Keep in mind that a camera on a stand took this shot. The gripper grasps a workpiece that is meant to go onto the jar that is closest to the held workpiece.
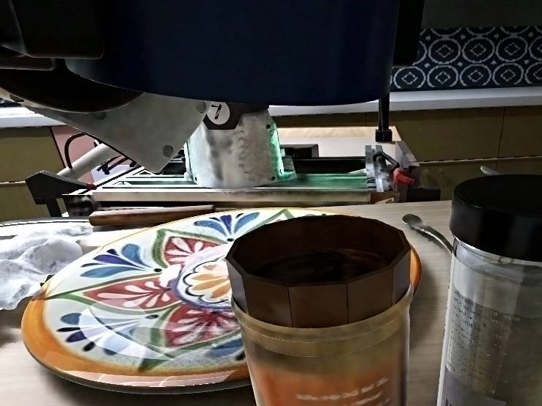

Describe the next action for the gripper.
Tilt the workpiece's top 6.6° left and 7.4° away from the camera, pivoting on its leading end. Shift the workpiece 11 mm right and 10 mm away from the camera. Then push it straight on.
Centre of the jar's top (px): x=319, y=243
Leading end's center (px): x=243, y=74
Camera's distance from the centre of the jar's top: 9.4 cm
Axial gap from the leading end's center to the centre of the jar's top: 36 mm
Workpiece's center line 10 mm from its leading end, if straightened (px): x=233, y=2
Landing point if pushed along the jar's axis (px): x=271, y=266
